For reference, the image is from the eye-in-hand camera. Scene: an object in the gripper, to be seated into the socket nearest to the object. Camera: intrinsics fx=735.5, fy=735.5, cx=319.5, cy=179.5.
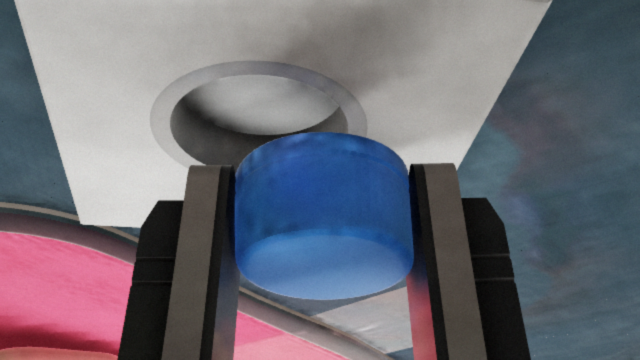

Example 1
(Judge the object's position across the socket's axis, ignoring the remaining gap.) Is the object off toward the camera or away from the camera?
toward the camera

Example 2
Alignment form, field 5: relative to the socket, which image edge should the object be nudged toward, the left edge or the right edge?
Left edge
